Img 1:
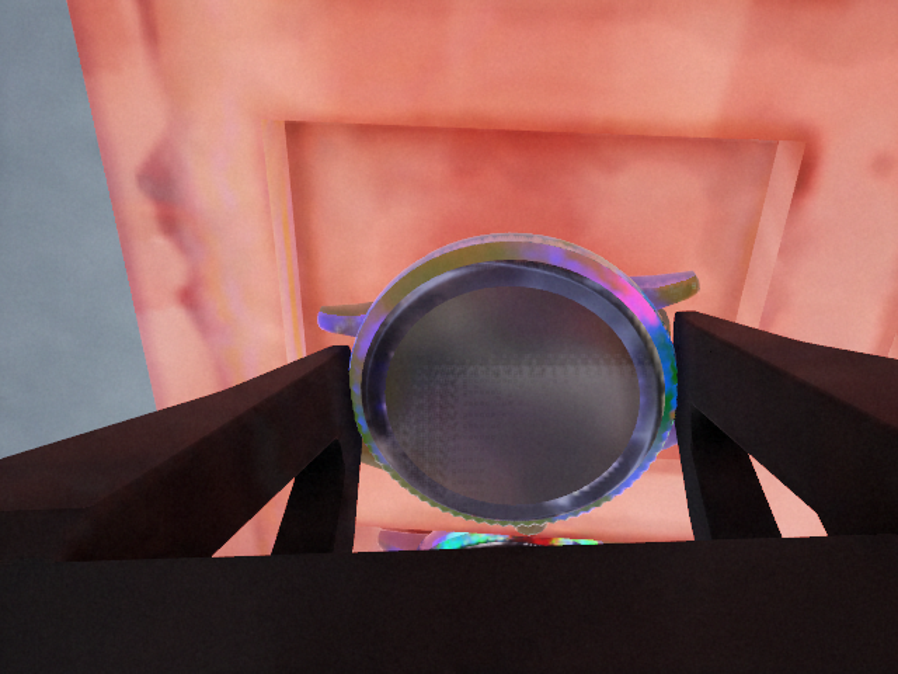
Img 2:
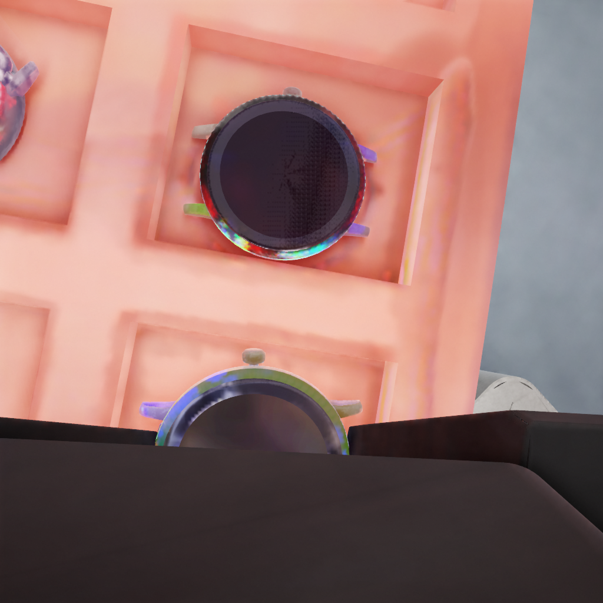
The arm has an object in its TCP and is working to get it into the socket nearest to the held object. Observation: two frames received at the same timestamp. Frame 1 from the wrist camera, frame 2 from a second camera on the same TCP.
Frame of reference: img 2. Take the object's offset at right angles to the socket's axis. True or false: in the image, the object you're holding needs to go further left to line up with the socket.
True

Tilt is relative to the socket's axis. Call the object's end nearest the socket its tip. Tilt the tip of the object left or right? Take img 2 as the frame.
Left

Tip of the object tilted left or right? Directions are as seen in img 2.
Right

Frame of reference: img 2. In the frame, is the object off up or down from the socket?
up

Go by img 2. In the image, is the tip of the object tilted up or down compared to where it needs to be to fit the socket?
up
